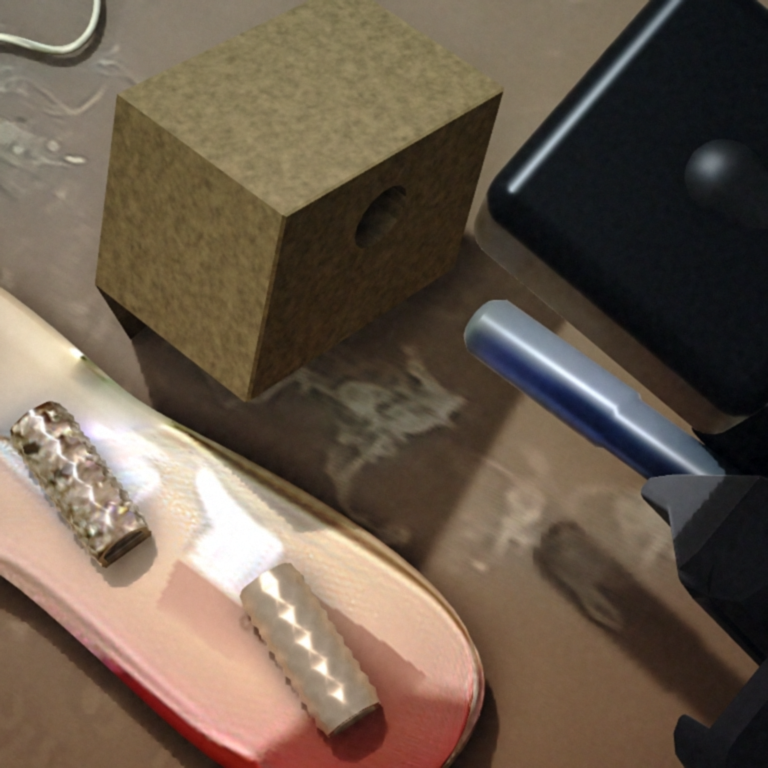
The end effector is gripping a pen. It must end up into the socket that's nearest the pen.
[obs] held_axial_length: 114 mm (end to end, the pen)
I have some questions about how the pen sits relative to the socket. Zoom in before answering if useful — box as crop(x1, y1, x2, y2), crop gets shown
crop(260, 60, 730, 530)
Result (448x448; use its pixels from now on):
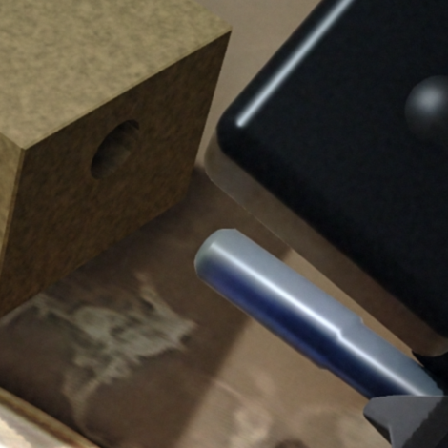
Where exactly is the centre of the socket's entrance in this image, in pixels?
[115, 149]
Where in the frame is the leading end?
[209, 248]
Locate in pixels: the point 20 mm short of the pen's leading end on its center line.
[285, 302]
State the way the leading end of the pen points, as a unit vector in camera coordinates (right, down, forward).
[-0.73, -0.56, 0.39]
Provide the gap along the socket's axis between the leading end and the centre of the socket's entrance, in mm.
26.5
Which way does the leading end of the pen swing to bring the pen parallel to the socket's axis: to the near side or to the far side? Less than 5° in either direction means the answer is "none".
none
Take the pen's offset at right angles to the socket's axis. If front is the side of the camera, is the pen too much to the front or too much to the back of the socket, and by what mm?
Too much to the back, 8.1 mm.
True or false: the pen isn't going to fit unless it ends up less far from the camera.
True
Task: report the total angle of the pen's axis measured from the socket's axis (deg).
1
